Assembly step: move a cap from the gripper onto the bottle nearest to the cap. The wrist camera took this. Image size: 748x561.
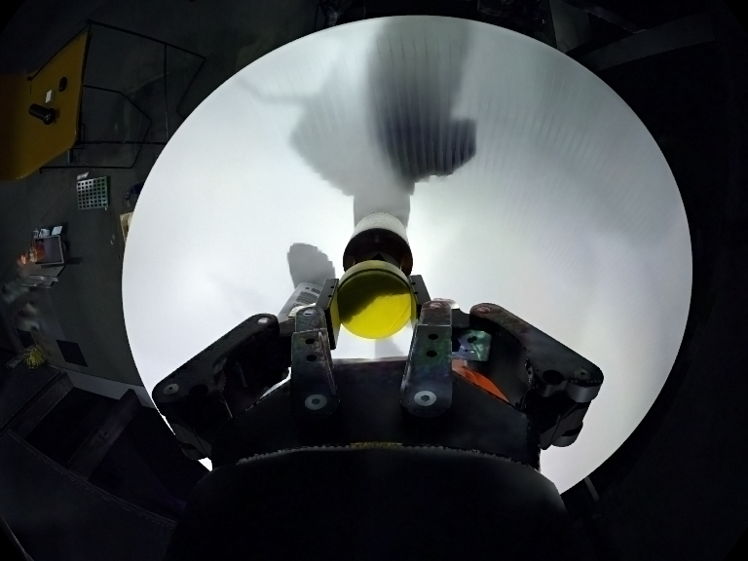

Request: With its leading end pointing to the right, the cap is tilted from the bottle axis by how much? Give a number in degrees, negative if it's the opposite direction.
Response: -4
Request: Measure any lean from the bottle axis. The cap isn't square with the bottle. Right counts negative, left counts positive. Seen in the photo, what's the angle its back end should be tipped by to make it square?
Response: 4°
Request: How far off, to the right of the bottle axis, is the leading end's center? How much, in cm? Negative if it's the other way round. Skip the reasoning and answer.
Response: 0.0
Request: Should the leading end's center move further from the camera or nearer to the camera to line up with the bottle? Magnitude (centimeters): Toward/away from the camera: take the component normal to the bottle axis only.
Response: 0.0 cm
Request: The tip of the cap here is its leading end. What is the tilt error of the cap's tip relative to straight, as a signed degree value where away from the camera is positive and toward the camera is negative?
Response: -6°
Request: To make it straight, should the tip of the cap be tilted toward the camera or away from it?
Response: The tip should be tilted 6° away from the camera.
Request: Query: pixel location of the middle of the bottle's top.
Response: [376, 275]
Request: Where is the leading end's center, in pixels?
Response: [373, 294]
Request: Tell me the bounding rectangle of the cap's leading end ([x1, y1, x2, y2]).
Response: [337, 260, 410, 324]
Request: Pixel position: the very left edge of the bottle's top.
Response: [351, 273]
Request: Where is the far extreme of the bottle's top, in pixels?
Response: [374, 298]
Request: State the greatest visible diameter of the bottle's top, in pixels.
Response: 51
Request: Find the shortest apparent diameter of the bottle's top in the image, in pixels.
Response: 47
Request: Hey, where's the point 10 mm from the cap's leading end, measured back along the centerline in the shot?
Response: [374, 304]
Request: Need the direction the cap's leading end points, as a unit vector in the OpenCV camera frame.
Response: [-0.02, -0.46, 0.89]
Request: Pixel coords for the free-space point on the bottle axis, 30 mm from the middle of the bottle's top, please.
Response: [374, 295]
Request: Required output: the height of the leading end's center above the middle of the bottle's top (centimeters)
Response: 2.9
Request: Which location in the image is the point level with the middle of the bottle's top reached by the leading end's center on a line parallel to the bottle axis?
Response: [375, 275]
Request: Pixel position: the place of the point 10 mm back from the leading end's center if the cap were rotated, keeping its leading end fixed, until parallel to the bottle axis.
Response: [373, 302]
